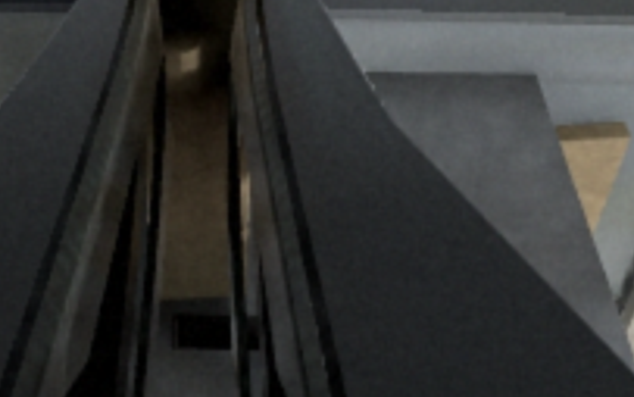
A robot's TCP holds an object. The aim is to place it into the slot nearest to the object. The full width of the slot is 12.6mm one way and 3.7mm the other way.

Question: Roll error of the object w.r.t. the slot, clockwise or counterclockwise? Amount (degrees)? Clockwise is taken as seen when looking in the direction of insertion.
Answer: 0°

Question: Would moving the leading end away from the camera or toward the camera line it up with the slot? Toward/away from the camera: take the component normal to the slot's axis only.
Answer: toward

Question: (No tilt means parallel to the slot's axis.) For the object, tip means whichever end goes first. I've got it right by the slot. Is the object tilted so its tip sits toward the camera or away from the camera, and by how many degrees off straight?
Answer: Tip toward the camera, 10°
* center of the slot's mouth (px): (227, 332)
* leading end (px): (199, 289)
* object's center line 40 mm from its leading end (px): (192, 22)
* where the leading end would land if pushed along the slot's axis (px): (199, 300)
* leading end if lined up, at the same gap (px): (227, 321)
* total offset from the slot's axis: 4.9 mm
